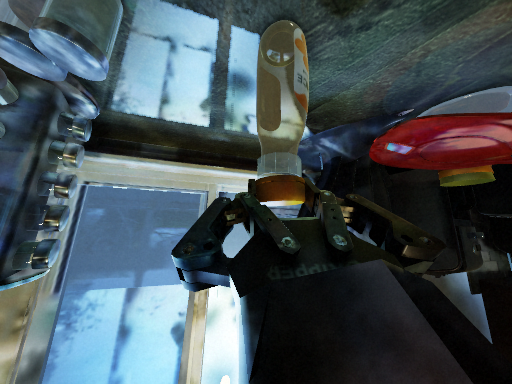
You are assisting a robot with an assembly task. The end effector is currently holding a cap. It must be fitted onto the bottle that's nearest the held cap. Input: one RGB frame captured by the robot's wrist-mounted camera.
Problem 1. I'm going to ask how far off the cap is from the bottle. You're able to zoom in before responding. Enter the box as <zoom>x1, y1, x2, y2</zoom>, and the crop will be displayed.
<zoom>230, 130, 330, 230</zoom>
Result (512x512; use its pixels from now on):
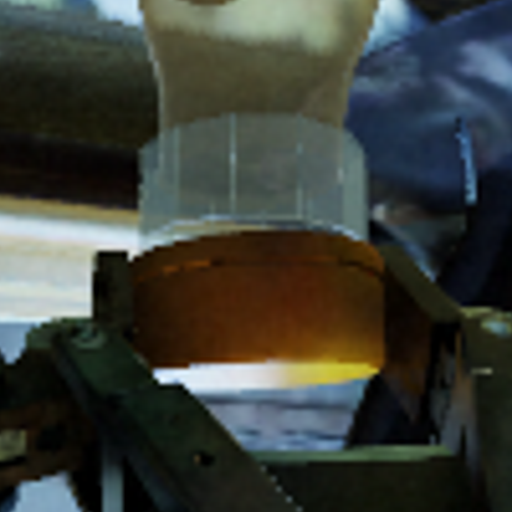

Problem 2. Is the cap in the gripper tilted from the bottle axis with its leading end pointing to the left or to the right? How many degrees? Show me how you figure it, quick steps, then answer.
Leading end at (247, 267)
20 mm back along its center line: (252, 360)
If it were straight, that would be at (246, 360)
The difference has a component of 5.4 px to the right
At about 4.88 px/mm, that's 5.4 / 4.88 = 1.1 mm
Its rear end leans asin(1.1 / 20) = 3° that way, so its leading end points to the left
Answer: Left, 3°

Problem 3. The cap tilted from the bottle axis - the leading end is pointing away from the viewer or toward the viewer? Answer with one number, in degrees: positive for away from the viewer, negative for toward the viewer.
0
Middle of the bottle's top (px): (248, 250)
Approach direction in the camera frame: [0.04, -0.98, 0.19]
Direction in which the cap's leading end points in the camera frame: [-0.02, -0.98, 0.20]
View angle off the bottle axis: 74°
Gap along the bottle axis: 3.6 mm
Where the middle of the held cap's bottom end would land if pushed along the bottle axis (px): (248, 250)
